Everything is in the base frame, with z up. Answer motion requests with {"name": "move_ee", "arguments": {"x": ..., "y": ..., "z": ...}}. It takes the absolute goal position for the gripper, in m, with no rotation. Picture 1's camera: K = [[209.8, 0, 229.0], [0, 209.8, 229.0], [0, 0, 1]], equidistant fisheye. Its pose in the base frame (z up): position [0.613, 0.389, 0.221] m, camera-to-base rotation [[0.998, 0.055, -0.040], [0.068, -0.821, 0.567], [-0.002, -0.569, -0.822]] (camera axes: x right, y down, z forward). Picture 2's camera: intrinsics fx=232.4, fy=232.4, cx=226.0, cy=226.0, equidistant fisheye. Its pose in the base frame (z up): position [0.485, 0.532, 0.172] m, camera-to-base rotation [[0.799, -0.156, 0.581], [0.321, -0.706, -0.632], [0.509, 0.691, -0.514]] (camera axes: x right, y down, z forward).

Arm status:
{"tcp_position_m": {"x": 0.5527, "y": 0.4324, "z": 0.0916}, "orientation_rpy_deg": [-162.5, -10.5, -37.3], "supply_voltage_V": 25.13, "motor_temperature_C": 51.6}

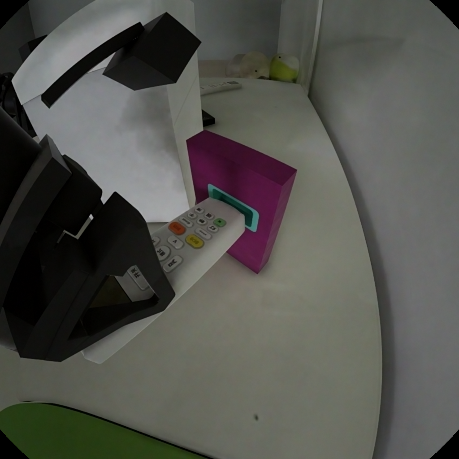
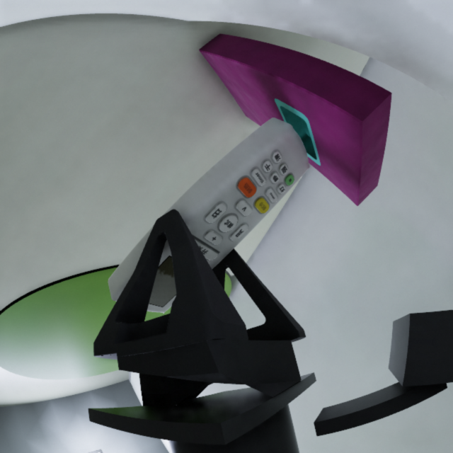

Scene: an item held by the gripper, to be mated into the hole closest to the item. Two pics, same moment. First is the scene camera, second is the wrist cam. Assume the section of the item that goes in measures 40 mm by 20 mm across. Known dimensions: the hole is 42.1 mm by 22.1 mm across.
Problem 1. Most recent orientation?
[-162.5, -10.5, -37.3]
